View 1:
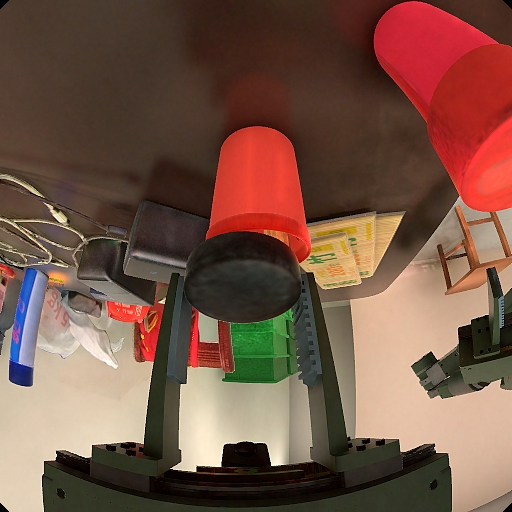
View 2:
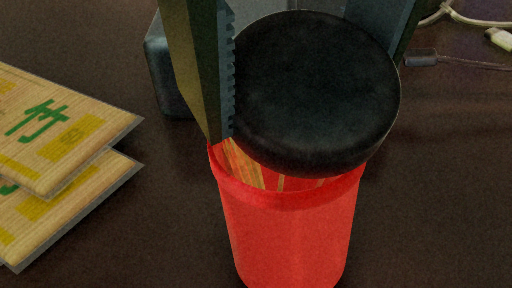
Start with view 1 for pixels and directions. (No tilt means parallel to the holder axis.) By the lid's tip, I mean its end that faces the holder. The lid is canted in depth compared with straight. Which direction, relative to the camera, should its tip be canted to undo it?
Toward the camera

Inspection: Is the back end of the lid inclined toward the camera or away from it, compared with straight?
The back end is inclined 20° toward the camera.

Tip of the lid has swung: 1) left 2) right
1

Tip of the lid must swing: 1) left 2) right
2

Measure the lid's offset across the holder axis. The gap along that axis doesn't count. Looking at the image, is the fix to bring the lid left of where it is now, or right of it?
The fix is to bring it right.

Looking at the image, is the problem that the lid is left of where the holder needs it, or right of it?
It's left of it.

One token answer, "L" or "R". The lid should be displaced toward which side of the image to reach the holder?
R

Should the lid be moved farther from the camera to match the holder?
No
